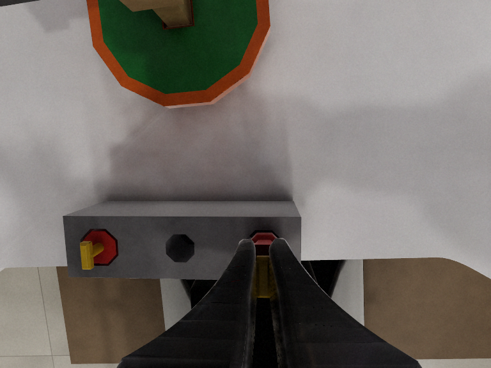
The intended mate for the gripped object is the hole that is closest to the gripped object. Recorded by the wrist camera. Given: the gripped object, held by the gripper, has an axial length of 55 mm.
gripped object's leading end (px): [264, 250]
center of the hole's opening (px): [263, 249]
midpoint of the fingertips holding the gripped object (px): [263, 260]
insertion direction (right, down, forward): [0.07, -0.13, 0.99]
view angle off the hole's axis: 19.8°
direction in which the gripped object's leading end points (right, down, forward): [0.07, 0.04, 1.00]
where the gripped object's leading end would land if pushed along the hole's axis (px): [264, 248]
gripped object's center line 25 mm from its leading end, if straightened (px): [264, 269]

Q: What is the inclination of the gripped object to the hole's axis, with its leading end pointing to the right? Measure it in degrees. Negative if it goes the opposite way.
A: 0.4

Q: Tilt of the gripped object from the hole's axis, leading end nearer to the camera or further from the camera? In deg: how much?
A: further, 9.7°

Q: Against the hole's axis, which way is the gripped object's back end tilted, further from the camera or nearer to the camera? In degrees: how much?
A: nearer, 9.7°
